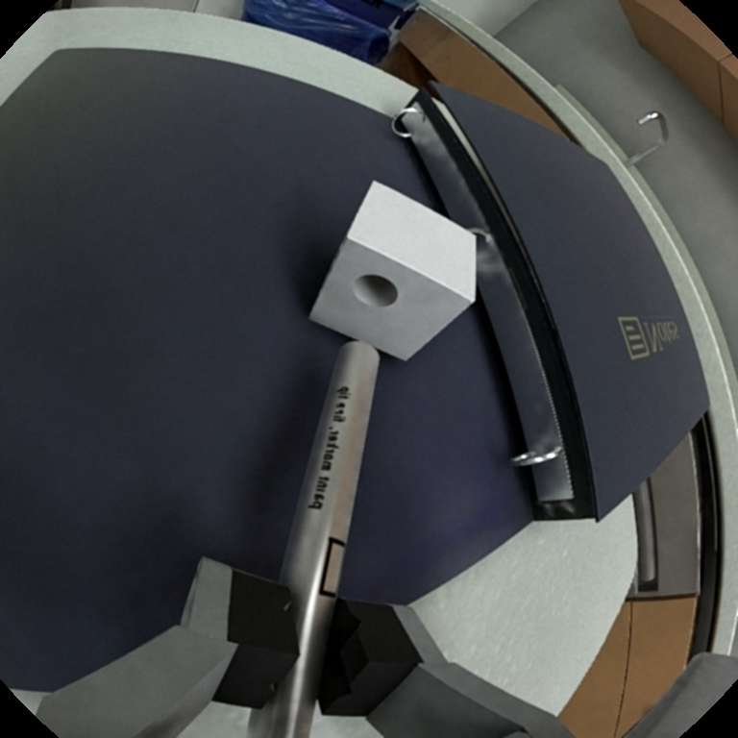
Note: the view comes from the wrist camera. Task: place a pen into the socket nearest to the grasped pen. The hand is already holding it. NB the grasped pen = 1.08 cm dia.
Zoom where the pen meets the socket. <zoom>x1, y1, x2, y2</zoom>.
<zoom>210, 200, 490, 480</zoom>
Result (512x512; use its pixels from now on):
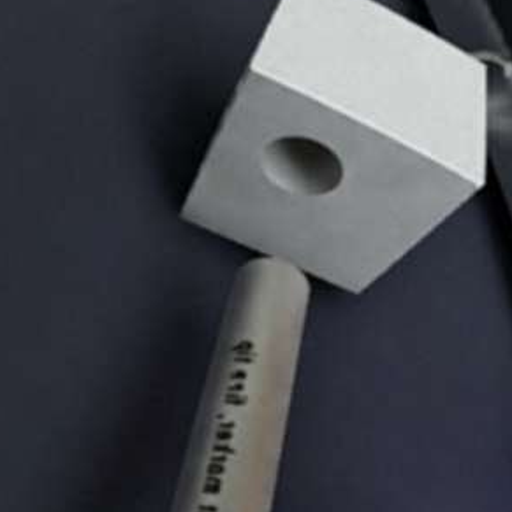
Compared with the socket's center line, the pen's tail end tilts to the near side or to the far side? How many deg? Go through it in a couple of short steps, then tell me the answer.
If it were straight, the pen would be seen about 58° from end-on
It's seen about 46° from end-on
Its tail end leans 58 - 46 = 12° to the near side, so its leading end points to the far side
Answer: Near side, 12 degrees
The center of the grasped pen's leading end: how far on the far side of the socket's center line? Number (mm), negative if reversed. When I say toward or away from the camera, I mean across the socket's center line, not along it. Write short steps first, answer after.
Leading end at (273, 281), socket at (301, 167)
Gap along the axis ≈ 16.2 mm
Pushed straight in, it lands at (297, 198)
Its miss has a component of 31.3 px to the far side
Scale that way ≈ 4.2 px/mm
Offset = 31.3 / 4.2 = 7.5 mm
Answer: +7.5
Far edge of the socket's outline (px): (294, 193)
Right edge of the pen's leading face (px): (308, 290)
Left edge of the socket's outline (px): (260, 155)
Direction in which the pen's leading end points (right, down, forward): [0.14, -0.73, 0.66]
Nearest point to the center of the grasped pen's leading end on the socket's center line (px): (276, 251)
